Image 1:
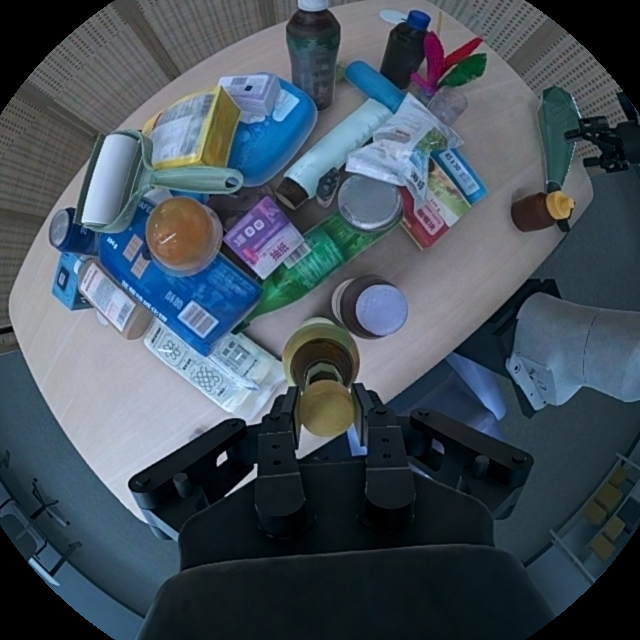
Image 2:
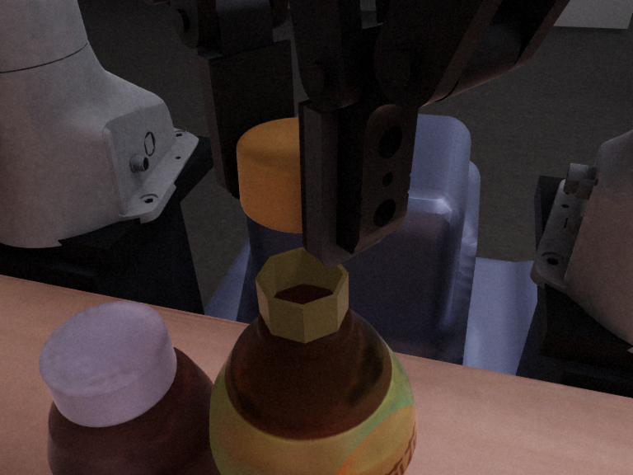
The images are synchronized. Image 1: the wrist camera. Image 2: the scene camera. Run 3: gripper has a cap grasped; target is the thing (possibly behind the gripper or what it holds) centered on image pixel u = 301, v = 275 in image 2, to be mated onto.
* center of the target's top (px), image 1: (324, 385)
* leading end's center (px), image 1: (326, 402)
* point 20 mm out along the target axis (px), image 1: (325, 397)
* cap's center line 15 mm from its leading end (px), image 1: (327, 415)
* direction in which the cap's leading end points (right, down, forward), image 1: [-0.02, -0.16, 0.99]
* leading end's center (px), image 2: (302, 200)
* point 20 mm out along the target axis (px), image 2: (298, 215)
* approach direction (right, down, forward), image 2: [0.03, 0.80, 0.60]
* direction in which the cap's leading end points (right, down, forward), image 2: [-0.01, 0.82, 0.57]
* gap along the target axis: 23.5 mm
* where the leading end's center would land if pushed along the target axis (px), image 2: (306, 271)
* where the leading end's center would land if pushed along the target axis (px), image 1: (324, 388)
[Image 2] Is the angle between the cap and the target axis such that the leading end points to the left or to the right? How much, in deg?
left, 2 degrees
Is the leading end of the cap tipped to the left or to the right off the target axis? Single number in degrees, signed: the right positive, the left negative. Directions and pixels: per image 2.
-2
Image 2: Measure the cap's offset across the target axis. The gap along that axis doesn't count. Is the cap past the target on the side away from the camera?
Yes
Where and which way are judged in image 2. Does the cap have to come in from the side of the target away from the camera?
Yes
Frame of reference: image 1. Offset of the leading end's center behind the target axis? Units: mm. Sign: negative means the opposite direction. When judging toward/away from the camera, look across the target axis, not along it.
2.0
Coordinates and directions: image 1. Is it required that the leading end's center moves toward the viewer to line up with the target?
yes
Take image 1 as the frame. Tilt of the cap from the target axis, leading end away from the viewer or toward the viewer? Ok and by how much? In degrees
toward, 3 degrees
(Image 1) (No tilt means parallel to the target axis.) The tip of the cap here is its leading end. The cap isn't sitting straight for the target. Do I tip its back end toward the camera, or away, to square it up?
Toward
